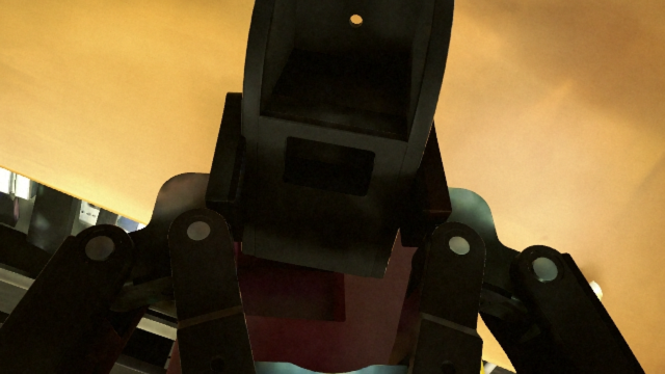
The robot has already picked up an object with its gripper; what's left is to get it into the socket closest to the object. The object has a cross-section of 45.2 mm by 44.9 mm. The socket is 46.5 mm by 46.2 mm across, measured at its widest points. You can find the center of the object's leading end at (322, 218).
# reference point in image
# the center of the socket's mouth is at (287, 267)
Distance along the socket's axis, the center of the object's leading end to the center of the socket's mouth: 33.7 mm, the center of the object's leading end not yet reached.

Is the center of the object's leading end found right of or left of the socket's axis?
right
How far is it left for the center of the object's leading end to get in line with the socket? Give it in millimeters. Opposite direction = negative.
+10.3
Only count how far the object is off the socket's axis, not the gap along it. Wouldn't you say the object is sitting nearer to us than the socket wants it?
Yes
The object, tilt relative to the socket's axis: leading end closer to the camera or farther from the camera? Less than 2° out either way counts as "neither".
neither
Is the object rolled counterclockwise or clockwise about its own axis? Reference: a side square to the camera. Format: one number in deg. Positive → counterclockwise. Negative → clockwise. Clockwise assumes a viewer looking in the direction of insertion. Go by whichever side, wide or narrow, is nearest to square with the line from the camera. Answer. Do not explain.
-2
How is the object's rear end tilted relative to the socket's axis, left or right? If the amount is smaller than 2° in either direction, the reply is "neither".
neither
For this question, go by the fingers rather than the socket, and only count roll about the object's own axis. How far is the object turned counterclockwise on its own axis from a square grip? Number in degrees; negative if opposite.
-9
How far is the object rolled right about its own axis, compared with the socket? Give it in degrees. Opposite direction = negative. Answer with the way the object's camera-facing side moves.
-8
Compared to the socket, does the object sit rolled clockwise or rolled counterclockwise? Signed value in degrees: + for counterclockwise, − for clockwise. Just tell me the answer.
-8
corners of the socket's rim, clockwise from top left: (237, 221), (342, 231), (345, 322), (218, 313)
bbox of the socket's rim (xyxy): [218, 221, 345, 322]
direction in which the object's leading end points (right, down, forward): [-0.13, 0.76, 0.64]
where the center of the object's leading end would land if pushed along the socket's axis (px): (311, 279)
